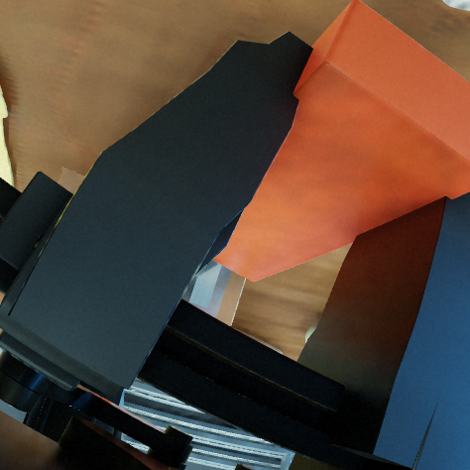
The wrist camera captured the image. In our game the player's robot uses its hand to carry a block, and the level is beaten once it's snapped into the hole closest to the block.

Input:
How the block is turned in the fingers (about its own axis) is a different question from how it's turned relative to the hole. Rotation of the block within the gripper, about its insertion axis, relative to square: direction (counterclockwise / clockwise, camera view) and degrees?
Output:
counterclockwise, 2°
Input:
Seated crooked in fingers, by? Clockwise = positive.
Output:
-2°
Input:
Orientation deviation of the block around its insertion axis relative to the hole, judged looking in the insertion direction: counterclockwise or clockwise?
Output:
clockwise
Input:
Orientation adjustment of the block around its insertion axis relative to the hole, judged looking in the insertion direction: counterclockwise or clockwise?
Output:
counterclockwise
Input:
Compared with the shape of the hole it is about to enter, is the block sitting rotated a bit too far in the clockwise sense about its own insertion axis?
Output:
Yes
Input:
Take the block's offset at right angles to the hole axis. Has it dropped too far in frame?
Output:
No
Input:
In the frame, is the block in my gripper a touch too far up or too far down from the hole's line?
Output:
up
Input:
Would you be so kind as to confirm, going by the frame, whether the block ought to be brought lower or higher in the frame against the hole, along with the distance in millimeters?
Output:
Lower, 7 mm
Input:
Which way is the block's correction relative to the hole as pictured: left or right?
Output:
Left
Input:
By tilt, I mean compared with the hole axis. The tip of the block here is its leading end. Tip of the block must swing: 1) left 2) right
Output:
2
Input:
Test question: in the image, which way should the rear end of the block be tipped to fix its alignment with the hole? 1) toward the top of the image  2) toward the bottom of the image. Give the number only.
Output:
2
